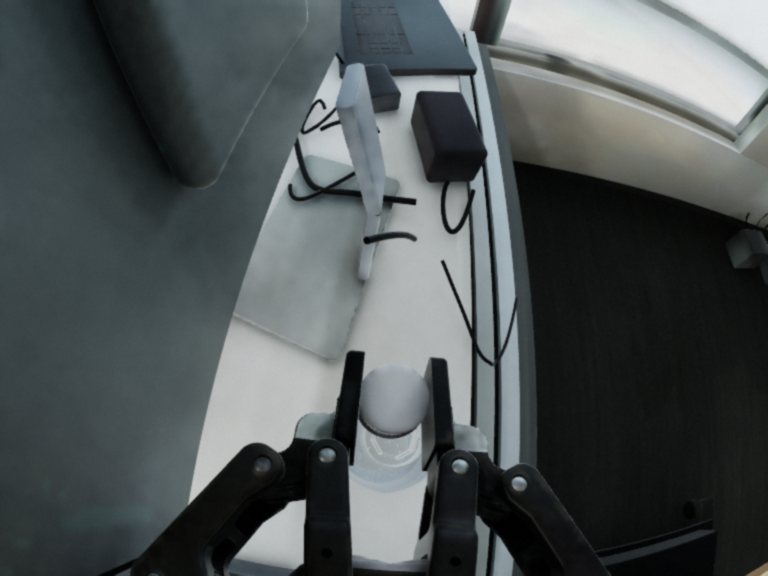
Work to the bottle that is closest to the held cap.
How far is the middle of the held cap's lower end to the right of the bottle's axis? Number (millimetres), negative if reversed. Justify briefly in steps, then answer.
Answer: Leading end at (390, 404), bottle at (395, 436)
Gap along the axis ≈ 25.3 mm
Pushed straight on, it lands at (385, 410)
Its miss has a component of 10.1 px to the left
Scale that way ≈ 2.22 px/mm
Offset = 10.1 / 2.22 = 4.5 mm
Answer: -4.5

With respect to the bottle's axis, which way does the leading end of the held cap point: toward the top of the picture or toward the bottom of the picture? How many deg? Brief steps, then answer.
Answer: Leading end at (390, 404)
10 mm back along its center line: (392, 400)
If it were straight, that would be at (392, 400)
The difference has a component of 0.3 px toward the top of the picture
At about 2.69 px/mm, that's 0.3 / 2.69 = 0.1 mm
Its rear end leans asin(0.1 / 10) = 1° that way, so its leading end points toward the bottom of the picture
Answer: Down, 1 deg

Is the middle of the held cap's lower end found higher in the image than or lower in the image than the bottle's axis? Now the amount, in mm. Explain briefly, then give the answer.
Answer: Leading end at (390, 404), bottle at (395, 436)
Gap along the axis ≈ 25.3 mm
Pushed straight on, it lands at (385, 410)
Its miss has a component of 26.2 px toward the top of the picture
Scale that way ≈ 2.17 px/mm
Offset = 26.2 / 2.17 = 12.1 mm
Answer: Higher, 12.1 mm
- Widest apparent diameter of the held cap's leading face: 70 px
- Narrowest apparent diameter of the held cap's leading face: 68 px
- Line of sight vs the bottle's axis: 6 deg
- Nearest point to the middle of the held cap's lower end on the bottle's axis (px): (402, 434)
